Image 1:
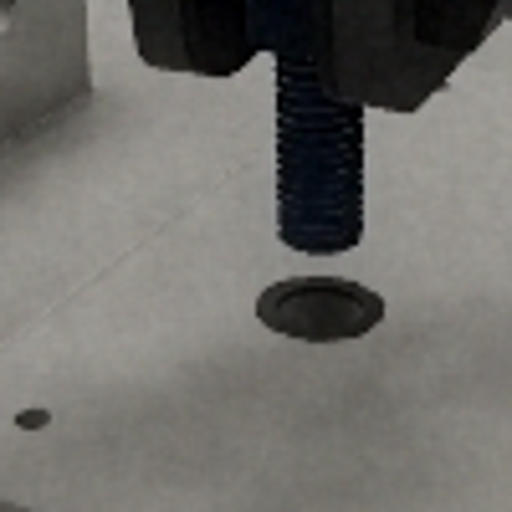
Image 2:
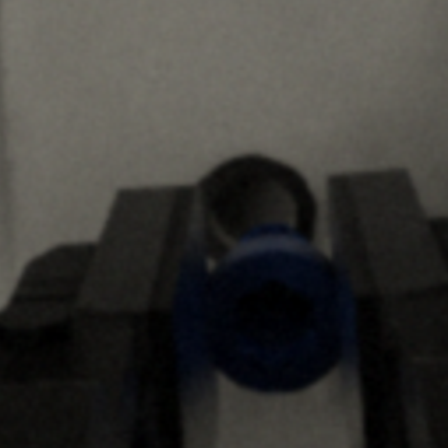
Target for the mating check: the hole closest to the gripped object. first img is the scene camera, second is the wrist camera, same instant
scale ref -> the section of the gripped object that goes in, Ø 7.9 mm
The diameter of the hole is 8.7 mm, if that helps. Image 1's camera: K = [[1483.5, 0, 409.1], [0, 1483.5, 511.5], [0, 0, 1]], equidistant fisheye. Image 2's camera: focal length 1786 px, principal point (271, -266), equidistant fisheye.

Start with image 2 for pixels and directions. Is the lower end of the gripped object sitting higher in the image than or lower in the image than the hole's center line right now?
lower
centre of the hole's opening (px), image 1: (320, 307)
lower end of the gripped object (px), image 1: (320, 237)
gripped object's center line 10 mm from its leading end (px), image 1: (319, 139)
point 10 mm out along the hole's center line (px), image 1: (321, 216)
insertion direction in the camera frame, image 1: [-0.04, 0.79, 0.61]
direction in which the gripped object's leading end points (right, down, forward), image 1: [-0.02, 0.78, 0.62]
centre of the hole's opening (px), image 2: (253, 215)
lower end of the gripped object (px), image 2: (274, 262)
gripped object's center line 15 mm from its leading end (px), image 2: (274, 292)
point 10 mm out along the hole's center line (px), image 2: (253, 229)
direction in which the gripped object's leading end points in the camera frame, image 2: [0.00, 0.12, 0.99]
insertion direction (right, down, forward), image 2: [-0.01, 0.14, 0.99]
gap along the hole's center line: 9.8 mm
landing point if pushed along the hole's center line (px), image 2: (273, 247)
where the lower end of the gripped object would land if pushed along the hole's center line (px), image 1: (319, 327)
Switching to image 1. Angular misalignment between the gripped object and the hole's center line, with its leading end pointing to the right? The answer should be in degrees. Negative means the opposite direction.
1
